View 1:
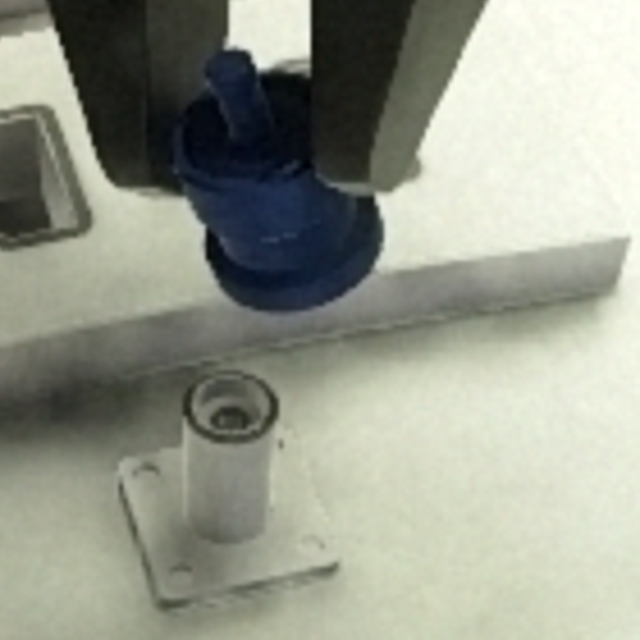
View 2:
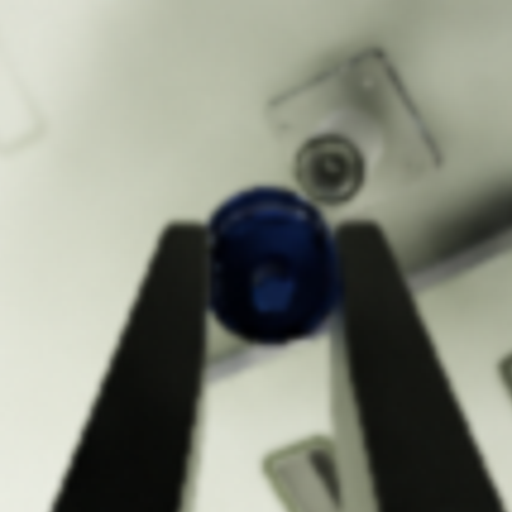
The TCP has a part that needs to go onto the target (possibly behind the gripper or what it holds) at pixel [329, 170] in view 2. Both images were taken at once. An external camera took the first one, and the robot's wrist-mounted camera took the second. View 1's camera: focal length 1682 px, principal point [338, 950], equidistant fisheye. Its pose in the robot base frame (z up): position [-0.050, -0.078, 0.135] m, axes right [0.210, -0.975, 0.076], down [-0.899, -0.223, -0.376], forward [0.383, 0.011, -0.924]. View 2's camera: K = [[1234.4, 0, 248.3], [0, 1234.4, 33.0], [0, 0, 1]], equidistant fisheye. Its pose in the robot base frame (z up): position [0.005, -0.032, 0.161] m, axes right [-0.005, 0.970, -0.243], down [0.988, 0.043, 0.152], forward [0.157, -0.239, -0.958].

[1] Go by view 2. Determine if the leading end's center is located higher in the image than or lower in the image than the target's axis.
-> Lower
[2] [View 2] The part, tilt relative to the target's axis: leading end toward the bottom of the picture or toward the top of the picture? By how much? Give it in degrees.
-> 9 deg down
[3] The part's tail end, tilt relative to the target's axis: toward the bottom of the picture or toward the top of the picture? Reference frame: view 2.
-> Up
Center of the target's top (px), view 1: [230, 404]
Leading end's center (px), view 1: [298, 248]
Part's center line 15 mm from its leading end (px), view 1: [251, 124]
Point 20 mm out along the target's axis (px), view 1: [237, 239]
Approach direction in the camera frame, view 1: [-0.08, 0.38, 0.92]
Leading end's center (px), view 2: [266, 251]
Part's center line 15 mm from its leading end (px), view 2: [272, 280]
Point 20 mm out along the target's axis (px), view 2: [293, 221]
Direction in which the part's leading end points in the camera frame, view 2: [-0.02, -0.01, 1.00]
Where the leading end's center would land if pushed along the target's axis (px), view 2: [295, 211]
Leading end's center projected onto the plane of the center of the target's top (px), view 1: [288, 369]
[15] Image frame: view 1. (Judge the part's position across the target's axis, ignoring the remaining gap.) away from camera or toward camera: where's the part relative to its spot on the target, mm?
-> away from camera, 4 mm
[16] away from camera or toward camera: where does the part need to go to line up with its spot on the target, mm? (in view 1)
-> toward camera, 4 mm
